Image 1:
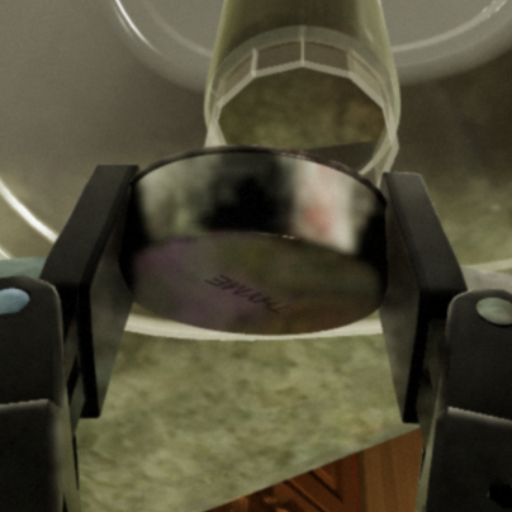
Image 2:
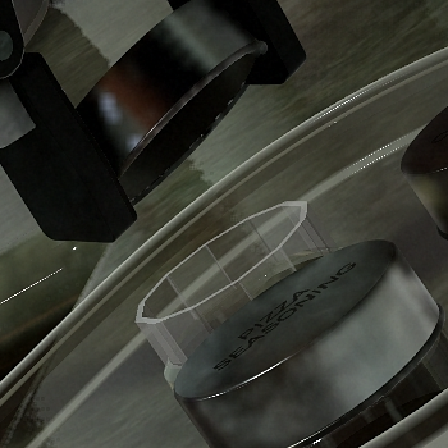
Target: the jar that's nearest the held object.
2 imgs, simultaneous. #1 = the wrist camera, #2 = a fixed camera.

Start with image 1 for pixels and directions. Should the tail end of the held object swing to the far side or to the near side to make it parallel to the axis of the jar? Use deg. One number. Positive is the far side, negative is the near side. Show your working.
If it were straight, the held object would be seen about 39° from end-on
It's seen about 63° from end-on
Its tail end leans 63 - 39 = 24° to the far side, so its leading end points to the near side
So: -24
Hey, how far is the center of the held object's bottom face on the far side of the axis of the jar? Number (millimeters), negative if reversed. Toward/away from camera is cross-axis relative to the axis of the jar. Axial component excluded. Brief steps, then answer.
Image 1: leading end at (256, 214), jar at (300, 147)
Image 2: leading end at (182, 135), jar at (221, 261)
Let g be the gap along the axis, d the offset away from image 1's camera, and s the offset to the right in image 1
s ≈ -7.6 mm
In image 1 it looks 11.3 mm out along the axis: 0.55 g + 0.83 d + 0.04 s = 11.3
In image 2 it looks 22.6 mm out along the axis: 0.97 g + 0.21 d - 0.12 s = 22.6
Solving: g = 22.6 mm, d = -1.0 mm
So: -1.0
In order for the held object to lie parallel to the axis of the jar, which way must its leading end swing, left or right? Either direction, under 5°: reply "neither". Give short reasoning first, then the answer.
Leading end at (256, 214)
10 mm back along its center line: (252, 268)
If it were straight, that would be at (253, 253)
The difference has a component of 0.5 px left
At about 6.22 px/mm, that's 0.5 / 6.22 = 0.1 mm
Its tail end leans asin(0.1 / 10) = 1° that way, so its leading end points right
So: neither
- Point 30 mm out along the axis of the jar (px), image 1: (300, 249)
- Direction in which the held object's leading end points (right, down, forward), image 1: [0.06, -0.84, 0.54]
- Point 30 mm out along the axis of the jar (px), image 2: (128, 127)
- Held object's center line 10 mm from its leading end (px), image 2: (142, 98)
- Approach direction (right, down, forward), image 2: [0.56, 0.80, 0.22]
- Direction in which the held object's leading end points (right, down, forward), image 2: [0.71, 0.69, -0.16]
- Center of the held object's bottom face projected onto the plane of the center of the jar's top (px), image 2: (250, 236)
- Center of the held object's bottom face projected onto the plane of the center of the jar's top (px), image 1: (262, 141)
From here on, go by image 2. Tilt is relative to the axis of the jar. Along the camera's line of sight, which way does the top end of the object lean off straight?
Away from the camera
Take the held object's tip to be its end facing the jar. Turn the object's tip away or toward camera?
away
